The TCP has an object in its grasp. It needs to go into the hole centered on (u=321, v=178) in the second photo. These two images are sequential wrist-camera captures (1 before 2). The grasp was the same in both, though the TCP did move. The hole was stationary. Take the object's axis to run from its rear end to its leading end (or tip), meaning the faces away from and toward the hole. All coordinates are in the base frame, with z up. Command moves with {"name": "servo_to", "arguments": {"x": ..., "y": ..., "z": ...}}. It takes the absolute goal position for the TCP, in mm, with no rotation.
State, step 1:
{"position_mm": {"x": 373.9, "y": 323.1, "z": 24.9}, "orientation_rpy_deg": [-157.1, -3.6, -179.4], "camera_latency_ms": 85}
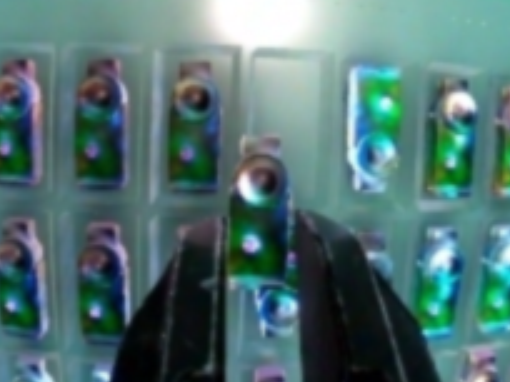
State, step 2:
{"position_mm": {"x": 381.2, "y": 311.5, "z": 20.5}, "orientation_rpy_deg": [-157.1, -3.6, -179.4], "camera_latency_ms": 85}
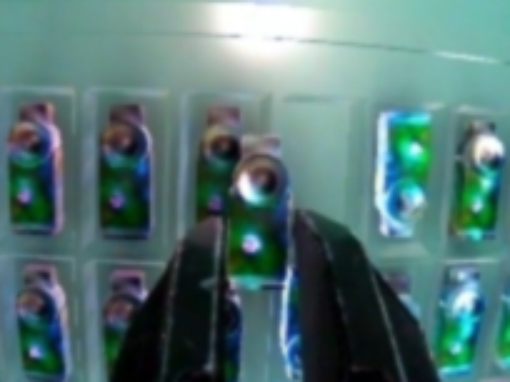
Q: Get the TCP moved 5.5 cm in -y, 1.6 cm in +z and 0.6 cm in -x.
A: {"name": "servo_to", "arguments": {"x": 375.2, "y": 256.5, "z": 36.5}}
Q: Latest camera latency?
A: 85 ms
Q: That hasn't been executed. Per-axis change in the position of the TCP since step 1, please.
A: {"x": 7.3, "y": -11.6, "z": -4.4}
